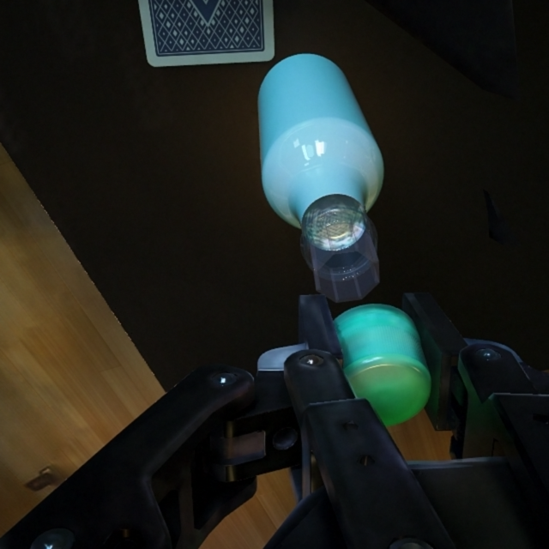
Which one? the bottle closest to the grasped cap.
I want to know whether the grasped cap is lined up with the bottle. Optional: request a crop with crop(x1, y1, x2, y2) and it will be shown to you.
crop(260, 170, 470, 380)
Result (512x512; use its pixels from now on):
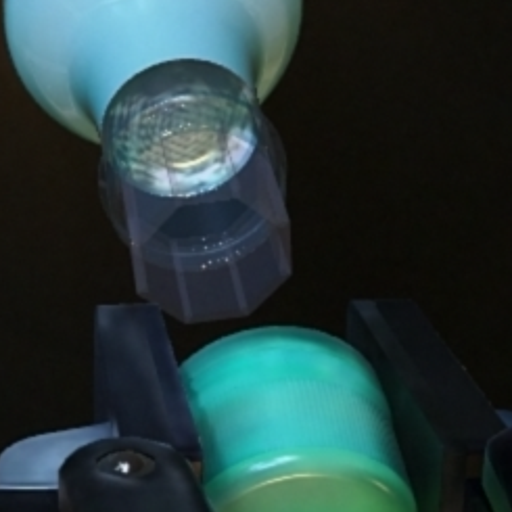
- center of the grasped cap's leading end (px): (267, 415)
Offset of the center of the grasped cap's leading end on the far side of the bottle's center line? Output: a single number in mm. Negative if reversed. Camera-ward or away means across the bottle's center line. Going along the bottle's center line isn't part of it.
5
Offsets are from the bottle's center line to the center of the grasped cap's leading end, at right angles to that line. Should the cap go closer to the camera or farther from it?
Closer
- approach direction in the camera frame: [-0.04, -0.57, 0.82]
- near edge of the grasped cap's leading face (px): (246, 327)
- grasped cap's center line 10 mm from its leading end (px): (282, 478)
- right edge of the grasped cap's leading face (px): (382, 390)
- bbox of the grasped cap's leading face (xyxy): [152, 323, 383, 499]
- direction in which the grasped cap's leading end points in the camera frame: [-0.03, -0.57, 0.82]
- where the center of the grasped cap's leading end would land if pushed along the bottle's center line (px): (234, 287)
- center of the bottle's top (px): (212, 258)
